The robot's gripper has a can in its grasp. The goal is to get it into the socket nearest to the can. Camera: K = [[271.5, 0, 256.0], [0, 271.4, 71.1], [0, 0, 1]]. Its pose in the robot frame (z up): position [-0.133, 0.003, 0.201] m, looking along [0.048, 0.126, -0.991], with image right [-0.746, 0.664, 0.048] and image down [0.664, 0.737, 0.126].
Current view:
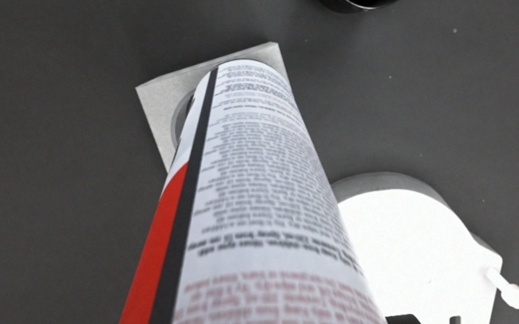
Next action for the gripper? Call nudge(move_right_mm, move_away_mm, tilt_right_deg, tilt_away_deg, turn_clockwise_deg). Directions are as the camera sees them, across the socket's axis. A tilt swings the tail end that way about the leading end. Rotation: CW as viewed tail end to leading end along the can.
nudge(-10.2, 21.0, -3, -14, 0)

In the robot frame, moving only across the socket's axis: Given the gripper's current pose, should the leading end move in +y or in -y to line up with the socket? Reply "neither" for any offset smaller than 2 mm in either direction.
+y

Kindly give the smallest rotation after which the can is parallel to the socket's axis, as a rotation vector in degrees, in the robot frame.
[11, -9, 0]

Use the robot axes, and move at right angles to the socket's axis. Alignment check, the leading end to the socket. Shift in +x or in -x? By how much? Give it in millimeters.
23 mm +x

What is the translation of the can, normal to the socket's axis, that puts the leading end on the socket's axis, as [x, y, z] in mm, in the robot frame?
[22.7, 5.6, 0.0]

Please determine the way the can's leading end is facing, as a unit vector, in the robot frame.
[-0.15, -0.20, -0.97]

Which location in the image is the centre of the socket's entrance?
[220, 130]

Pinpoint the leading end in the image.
[243, 102]

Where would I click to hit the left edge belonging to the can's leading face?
[195, 97]

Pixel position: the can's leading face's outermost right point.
[289, 107]

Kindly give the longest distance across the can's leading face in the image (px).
95

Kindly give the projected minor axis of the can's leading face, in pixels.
84

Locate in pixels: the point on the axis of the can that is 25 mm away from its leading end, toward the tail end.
[244, 128]

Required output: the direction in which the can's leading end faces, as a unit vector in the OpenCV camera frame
[-0.06, -0.37, 0.93]

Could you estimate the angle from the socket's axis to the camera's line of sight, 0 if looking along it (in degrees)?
20

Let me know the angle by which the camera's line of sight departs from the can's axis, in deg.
28

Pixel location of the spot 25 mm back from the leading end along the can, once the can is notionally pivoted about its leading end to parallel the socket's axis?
[243, 115]

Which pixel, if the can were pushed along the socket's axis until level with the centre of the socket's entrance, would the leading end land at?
[243, 98]

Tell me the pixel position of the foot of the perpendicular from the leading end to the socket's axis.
[219, 137]

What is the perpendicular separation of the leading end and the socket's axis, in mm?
23
